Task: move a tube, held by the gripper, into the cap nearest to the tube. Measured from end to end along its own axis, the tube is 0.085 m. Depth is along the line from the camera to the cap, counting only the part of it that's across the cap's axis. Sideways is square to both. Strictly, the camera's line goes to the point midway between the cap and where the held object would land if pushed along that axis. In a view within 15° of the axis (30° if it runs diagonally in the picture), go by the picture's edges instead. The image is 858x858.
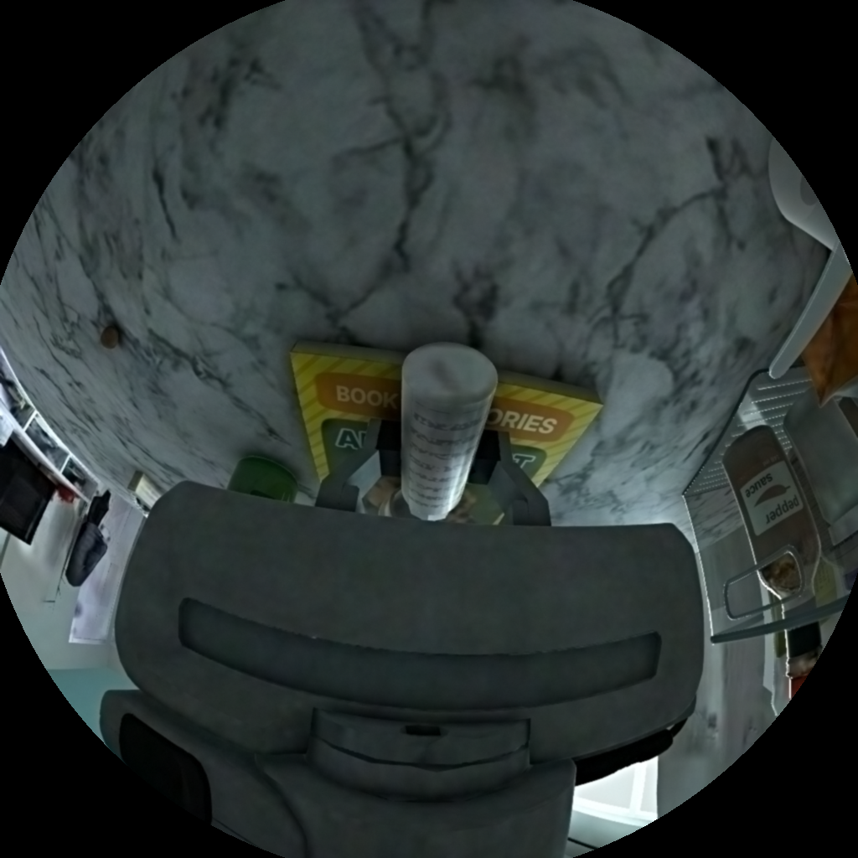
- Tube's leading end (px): (430, 501)
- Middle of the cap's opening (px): (415, 507)
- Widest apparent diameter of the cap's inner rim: 48 px
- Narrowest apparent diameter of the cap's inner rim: 41 px
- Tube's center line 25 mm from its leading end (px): (434, 475)
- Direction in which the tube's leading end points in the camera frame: [-0.07, 0.64, 0.76]
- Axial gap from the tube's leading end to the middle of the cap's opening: 10.2 mm
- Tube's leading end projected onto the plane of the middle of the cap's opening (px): (423, 509)
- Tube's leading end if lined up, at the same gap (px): (421, 499)
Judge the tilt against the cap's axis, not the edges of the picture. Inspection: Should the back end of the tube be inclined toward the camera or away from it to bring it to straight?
The back end should be inclined 8.3° away from the camera.
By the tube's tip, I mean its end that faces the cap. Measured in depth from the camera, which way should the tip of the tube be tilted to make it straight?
Toward the camera
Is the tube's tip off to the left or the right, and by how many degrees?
The right, 12.8°
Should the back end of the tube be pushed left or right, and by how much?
Right, 12.8°
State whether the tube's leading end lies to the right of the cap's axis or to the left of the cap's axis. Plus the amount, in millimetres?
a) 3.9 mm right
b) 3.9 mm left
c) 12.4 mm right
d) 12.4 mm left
a
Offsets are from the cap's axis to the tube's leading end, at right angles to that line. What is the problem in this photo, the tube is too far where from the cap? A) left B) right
B
